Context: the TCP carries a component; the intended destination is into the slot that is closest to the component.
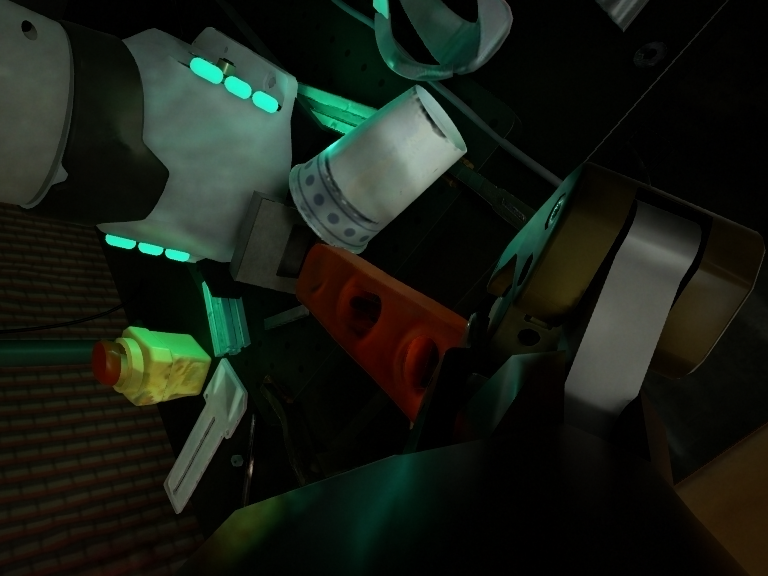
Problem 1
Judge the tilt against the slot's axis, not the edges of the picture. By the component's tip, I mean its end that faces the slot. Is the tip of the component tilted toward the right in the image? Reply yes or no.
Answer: no

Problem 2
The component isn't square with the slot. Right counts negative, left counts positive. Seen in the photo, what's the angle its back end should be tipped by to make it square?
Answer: 4.0°

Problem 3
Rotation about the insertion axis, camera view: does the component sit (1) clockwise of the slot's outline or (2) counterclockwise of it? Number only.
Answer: 1

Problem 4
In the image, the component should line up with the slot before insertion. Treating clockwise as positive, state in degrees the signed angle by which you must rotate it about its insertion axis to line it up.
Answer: -2.1°

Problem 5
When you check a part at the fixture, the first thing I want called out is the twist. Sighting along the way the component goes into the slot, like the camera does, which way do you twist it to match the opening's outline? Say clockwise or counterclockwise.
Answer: counterclockwise
